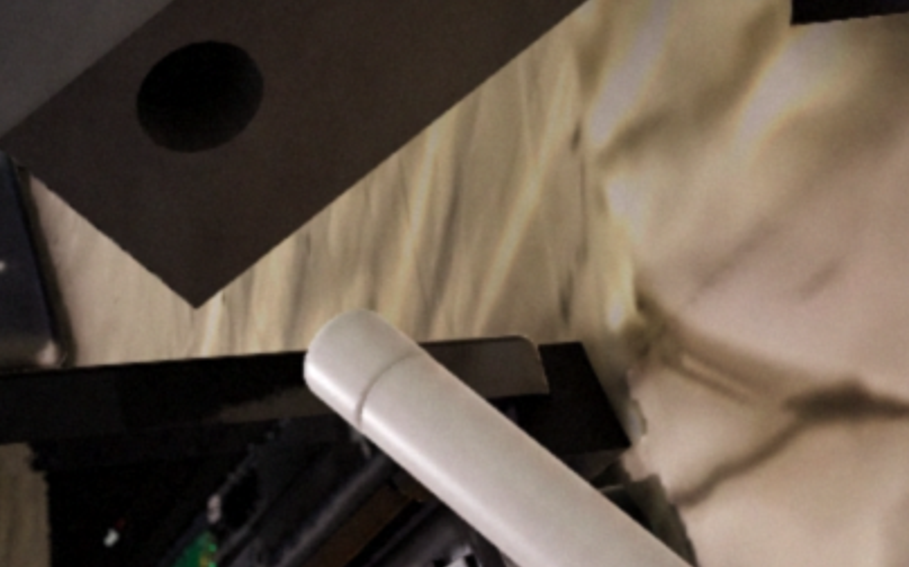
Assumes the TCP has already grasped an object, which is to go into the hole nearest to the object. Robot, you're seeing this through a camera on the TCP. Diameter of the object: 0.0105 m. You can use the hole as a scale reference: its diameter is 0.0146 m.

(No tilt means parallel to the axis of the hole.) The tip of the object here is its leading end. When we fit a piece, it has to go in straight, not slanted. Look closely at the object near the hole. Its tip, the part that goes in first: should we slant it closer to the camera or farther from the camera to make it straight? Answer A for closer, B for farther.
B
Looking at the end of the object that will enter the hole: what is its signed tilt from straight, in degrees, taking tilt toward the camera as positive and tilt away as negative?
7°
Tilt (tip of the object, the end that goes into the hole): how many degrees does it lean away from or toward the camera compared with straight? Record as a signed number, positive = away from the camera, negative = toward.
-7°
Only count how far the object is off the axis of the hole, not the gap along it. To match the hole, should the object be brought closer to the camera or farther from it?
Closer
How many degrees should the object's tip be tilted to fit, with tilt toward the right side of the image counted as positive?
15°
